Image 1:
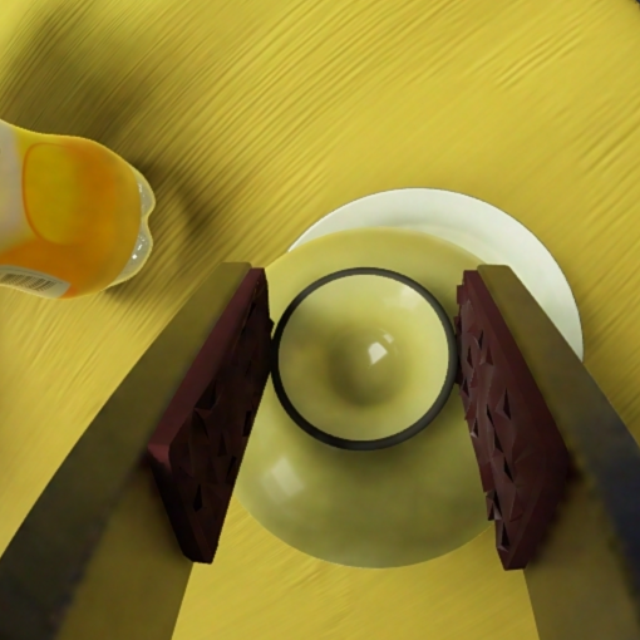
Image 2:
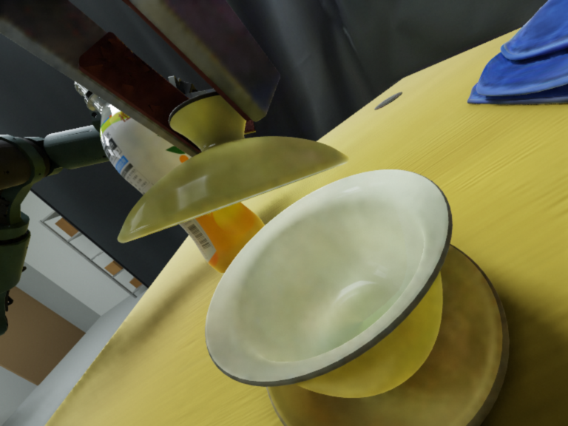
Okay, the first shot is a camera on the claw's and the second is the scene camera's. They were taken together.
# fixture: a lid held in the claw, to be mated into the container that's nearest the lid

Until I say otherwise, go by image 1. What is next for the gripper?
Tilt the lid's rear end 3° to the left and 21° toward the bottom of the picture, pivoting on its leading end. Move the lid 8.2 mm to the right and 2.8 mm toward the top of the picture. Then guide it straight in.
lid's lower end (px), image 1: [374, 388]
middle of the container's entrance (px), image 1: [416, 359]
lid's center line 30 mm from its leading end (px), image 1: [362, 355]
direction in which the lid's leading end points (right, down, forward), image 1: [0.08, 0.31, 0.95]
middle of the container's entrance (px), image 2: [303, 242]
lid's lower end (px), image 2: [244, 200]
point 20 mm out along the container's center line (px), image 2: [271, 200]
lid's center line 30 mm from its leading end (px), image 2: [212, 116]
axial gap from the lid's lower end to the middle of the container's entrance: 25.2 mm
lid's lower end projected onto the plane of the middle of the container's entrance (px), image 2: [285, 249]
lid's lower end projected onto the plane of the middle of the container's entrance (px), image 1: [385, 369]
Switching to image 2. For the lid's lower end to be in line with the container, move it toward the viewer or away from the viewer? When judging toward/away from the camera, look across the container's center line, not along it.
toward
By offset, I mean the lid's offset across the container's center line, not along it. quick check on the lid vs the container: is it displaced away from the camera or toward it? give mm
away from the camera, 4.7 mm
